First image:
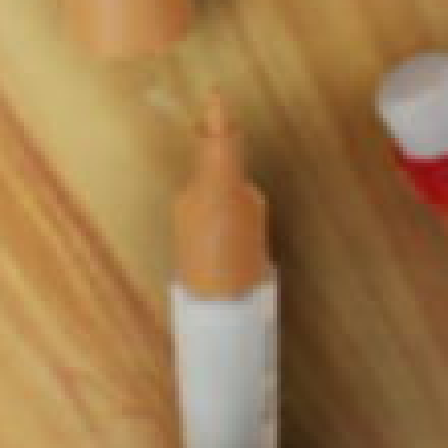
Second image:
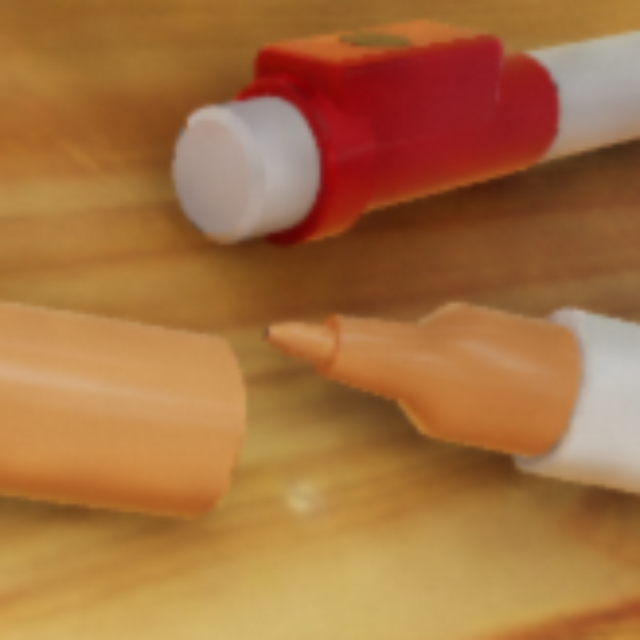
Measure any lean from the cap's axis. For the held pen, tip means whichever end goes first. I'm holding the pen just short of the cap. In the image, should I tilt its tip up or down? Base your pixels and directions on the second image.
Down
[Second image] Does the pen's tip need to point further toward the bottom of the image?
Yes
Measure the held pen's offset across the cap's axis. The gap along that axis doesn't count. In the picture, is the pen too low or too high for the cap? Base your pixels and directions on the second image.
It's too high in the picture.
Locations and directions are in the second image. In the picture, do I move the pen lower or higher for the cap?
Move it lower in the picture.
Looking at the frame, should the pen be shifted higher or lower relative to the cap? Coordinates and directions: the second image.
Lower
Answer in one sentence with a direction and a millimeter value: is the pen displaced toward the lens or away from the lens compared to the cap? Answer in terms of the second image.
It is displaced 4.4 mm away from the lens.
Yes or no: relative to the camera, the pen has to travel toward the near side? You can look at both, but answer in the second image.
Yes
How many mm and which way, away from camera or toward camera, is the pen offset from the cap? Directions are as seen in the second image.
4.4 mm away from the camera.
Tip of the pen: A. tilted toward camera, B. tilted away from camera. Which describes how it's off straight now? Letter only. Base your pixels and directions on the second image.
B
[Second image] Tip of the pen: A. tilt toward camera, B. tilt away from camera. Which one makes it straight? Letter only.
A
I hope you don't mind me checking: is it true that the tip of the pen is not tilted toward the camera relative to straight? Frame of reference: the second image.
Yes
